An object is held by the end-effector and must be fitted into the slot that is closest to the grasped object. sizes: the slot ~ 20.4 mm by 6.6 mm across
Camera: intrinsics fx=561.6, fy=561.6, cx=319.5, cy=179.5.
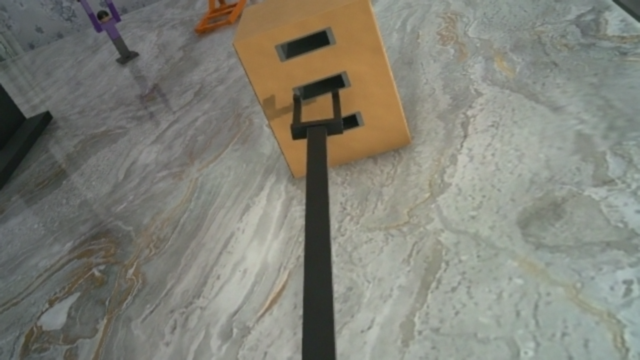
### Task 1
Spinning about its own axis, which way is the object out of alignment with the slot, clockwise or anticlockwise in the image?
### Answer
It's out clockwise.
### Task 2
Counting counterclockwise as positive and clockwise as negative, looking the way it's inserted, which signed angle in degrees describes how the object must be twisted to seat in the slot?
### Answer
12°
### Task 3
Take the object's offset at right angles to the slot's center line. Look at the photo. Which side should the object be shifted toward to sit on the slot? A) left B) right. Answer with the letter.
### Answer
B
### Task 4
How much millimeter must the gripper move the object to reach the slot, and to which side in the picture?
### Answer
2 mm to the right
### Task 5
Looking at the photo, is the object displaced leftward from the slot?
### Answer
Yes
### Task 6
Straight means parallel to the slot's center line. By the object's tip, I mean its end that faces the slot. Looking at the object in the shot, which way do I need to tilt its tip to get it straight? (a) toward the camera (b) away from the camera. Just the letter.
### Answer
a
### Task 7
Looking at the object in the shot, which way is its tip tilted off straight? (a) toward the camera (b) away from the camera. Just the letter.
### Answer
b
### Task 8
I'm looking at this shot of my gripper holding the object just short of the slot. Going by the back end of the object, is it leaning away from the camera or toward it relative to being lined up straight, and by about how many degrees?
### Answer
Toward the camera, 4°
